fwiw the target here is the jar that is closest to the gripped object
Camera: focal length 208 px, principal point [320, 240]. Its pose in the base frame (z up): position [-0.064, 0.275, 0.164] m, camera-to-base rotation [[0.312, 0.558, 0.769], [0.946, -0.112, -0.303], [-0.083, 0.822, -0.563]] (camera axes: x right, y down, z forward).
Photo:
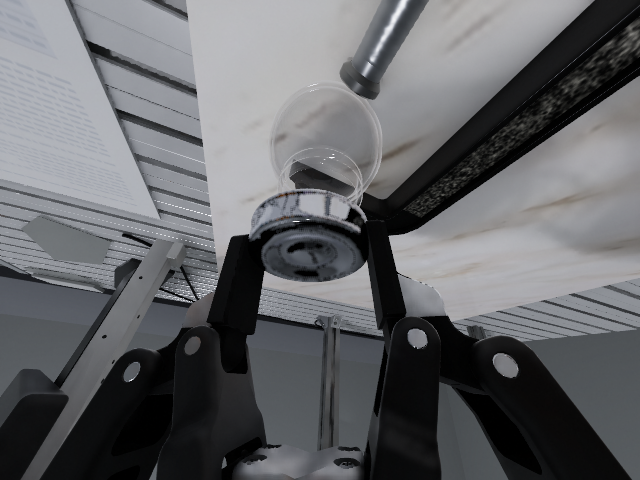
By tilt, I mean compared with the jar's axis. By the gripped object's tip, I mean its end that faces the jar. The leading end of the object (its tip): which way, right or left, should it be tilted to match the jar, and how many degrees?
Right, 4.1°
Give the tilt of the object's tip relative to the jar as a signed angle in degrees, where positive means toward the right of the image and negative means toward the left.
-4.1°
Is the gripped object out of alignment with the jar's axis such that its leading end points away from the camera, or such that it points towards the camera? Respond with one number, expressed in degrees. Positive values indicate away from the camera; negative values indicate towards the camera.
1.4
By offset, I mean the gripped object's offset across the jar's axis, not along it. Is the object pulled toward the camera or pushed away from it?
pulled
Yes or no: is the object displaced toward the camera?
Yes
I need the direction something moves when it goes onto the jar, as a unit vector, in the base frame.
[0.00, 0.00, -1.00]
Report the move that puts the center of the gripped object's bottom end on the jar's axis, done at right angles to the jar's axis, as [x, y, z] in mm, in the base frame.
[7.3, -0.6, 0.0]
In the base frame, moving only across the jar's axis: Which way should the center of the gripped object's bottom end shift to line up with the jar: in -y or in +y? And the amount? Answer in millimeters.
-y, 0.6 mm
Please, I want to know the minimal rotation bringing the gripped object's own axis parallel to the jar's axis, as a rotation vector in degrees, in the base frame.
[4, 0, 0]
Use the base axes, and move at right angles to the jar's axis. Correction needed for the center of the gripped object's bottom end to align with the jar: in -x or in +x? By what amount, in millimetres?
+x, 7.3 mm
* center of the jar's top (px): [319, 201]
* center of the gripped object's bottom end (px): [310, 232]
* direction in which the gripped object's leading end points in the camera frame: [0.01, -0.82, 0.58]
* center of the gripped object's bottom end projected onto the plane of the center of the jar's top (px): [315, 191]
